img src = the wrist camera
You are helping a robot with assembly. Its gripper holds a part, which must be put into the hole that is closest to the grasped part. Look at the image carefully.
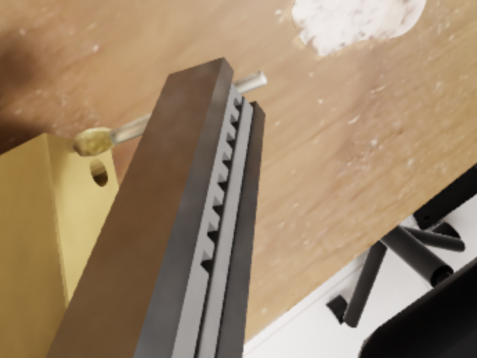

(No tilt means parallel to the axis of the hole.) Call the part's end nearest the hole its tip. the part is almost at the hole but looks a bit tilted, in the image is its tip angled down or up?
its tip is angled up.

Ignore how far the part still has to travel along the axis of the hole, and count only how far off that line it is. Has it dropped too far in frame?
No

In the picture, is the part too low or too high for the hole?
It's too high in the picture.

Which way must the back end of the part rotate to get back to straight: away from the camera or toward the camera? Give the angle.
Away from the camera, 4°

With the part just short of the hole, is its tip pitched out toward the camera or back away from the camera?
Back away from the camera

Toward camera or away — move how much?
7 mm away from the camera.

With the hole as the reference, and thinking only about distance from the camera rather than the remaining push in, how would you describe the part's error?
Closer to the camera than the target

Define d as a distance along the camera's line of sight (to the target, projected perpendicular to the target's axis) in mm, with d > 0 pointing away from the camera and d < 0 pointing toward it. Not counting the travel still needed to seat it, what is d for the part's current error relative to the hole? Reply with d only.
-7
